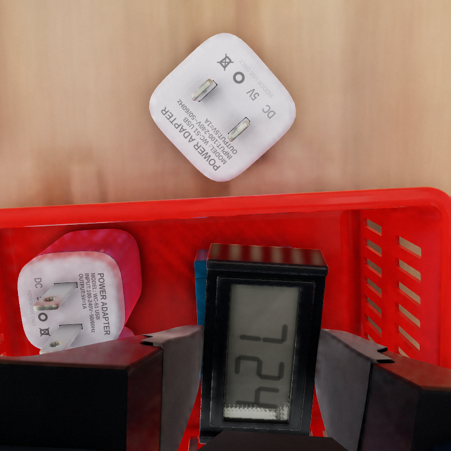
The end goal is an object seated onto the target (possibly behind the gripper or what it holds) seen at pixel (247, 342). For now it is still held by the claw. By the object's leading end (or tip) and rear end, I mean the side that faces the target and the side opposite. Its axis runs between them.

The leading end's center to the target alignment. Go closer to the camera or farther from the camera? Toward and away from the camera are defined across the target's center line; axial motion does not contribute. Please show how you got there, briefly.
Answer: Leading end at [259, 334], target at [247, 342]
Gap along the axis ≈ 11.7 mm
Pushed straight on, it lands at [258, 318]
Its miss has a component of 23.5 px closer to the camera
Scale that way ≈ 2.79 px/mm
Offset = 23.5 / 2.79 = 8.4 mm
=> Farther
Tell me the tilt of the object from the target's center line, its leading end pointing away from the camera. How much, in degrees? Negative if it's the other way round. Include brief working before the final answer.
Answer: If it were straight, the object would be seen about 25° from end-on
It's seen about 29° from end-on
Its rear end leans 29 - 25 = 4° farther from the camera, so its leading end points closer to the camera
=> -4
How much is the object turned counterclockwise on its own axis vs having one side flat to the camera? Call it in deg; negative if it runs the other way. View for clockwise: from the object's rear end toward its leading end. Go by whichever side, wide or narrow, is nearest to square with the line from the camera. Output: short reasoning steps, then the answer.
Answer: Across its leading end, its midline runs from [206, 331] to [312, 336]
Square to the camera, that would run from [206, 336] to [313, 331]
So it's rolled about 6° clockwise
=> -6
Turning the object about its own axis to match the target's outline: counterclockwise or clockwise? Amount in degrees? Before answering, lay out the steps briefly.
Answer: Across its leading end, its midline runs from [206, 331] to [312, 336]
Matched to the target, that would run from [206, 335] to [313, 332]
So it's rolled about 5° clockwise
=> 5 deg counterclockwise
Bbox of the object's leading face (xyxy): [202, 242, 321, 417]
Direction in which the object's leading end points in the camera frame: [-0.02, -0.25, 0.97]
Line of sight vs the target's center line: 26 deg
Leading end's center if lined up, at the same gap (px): [248, 359]
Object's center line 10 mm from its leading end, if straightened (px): [260, 349]
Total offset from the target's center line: 9.3 mm
